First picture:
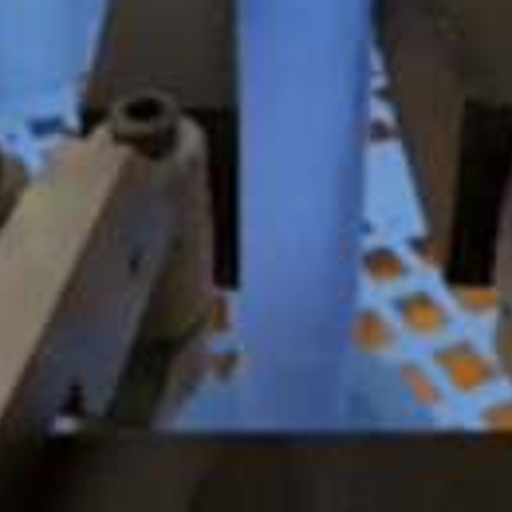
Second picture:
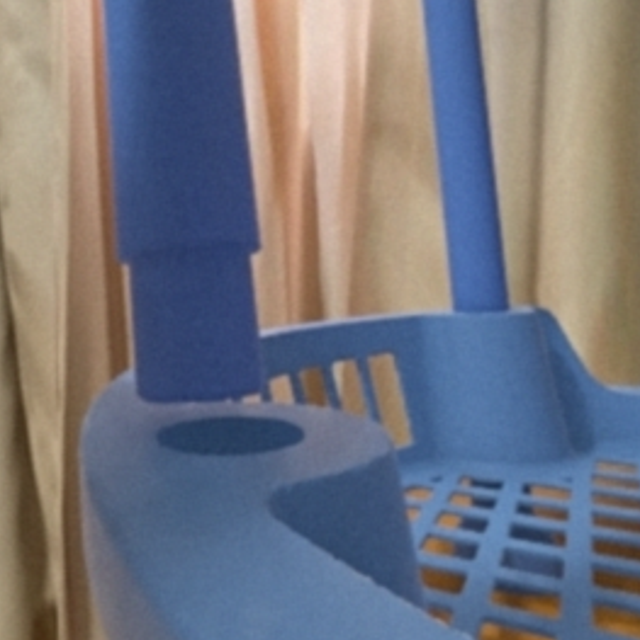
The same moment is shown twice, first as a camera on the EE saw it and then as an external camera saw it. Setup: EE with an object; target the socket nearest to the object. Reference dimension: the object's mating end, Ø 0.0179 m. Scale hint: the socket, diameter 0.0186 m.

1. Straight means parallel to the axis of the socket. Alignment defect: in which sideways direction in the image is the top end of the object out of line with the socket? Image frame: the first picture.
Left
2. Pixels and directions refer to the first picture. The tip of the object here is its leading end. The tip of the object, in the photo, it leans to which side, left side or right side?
right
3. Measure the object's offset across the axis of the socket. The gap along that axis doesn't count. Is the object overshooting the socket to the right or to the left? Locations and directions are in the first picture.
left
